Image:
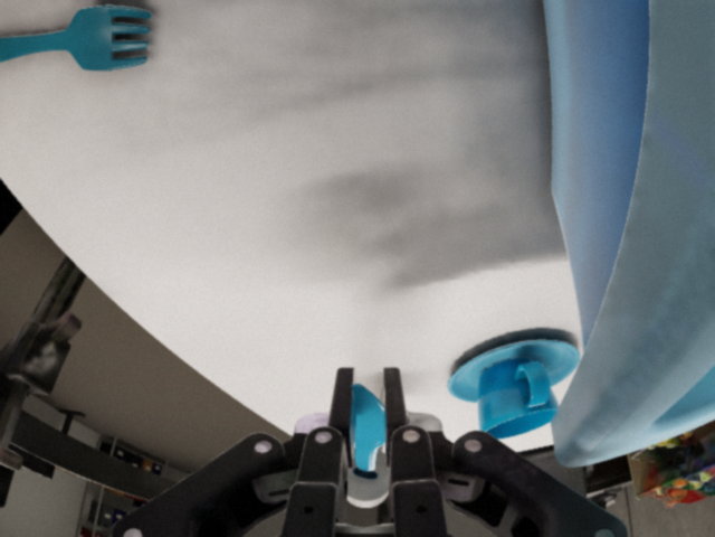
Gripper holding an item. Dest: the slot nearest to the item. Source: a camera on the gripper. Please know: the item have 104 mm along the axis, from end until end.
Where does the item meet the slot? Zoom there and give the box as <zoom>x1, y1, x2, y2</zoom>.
<zoom>320, 417, 440, 537</zoom>
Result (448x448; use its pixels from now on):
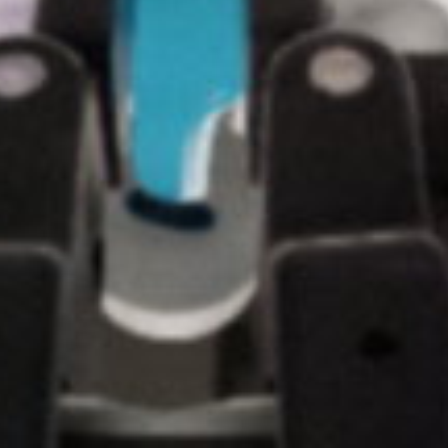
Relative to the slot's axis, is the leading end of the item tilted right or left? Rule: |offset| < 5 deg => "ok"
ok
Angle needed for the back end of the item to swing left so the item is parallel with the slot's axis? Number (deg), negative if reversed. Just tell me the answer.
+1.2
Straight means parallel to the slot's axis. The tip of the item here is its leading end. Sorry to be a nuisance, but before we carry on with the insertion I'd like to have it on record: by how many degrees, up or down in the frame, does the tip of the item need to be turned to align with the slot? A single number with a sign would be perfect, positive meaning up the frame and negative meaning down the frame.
+5.6°
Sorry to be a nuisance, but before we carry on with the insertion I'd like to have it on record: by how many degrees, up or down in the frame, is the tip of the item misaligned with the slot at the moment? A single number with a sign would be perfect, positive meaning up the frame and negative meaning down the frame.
-5.6°
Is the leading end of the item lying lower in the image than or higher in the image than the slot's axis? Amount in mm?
2 mm higher
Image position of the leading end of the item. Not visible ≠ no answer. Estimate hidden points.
[171, 195]
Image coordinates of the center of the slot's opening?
[170, 210]
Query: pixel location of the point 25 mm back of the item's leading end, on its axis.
[173, 148]
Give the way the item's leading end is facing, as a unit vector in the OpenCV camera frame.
[0.01, 0.75, 0.67]
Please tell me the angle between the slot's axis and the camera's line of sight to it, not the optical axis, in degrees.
10.5
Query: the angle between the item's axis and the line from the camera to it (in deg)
16.7
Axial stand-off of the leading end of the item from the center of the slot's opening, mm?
Hard to tell when looking along the axis: about 0 to 7 mm. A look from the side would settle it.
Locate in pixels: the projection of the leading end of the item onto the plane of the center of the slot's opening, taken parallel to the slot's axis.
[171, 199]
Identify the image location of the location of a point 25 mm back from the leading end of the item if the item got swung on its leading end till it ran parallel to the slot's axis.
[169, 163]
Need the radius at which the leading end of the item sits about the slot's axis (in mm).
2
